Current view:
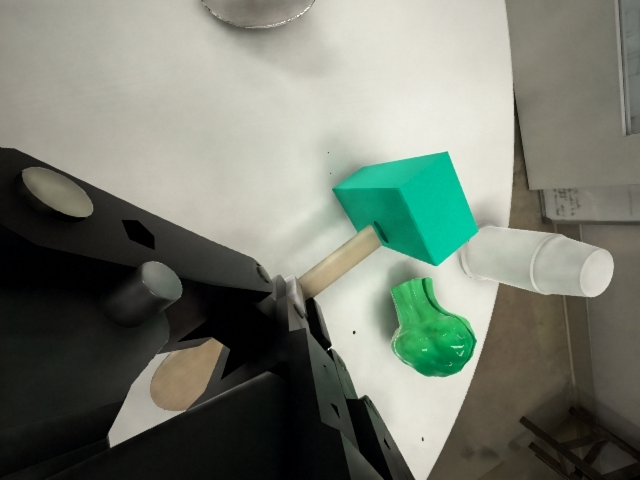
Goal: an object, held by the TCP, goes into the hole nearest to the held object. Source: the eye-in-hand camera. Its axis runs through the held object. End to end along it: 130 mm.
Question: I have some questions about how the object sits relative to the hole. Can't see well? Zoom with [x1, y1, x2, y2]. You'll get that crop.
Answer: [320, 200, 430, 310]
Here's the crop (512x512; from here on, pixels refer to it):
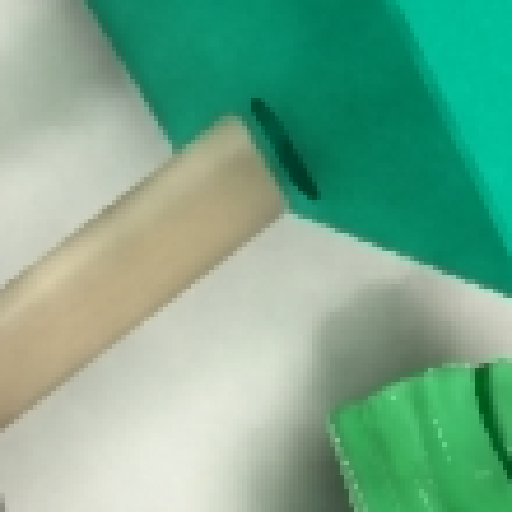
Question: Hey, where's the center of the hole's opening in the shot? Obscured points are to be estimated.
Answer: (284, 150)
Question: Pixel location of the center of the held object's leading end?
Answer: (262, 160)
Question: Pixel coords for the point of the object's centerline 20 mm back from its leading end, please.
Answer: (127, 265)
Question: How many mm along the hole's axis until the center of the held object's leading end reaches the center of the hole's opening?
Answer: 2.7 mm
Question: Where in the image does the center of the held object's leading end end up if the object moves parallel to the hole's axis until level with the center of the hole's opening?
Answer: (280, 146)
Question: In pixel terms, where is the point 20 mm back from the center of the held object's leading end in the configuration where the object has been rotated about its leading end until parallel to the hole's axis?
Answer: (126, 265)
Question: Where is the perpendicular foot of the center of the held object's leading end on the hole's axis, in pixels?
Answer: (266, 164)
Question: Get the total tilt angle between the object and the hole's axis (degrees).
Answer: 0.2
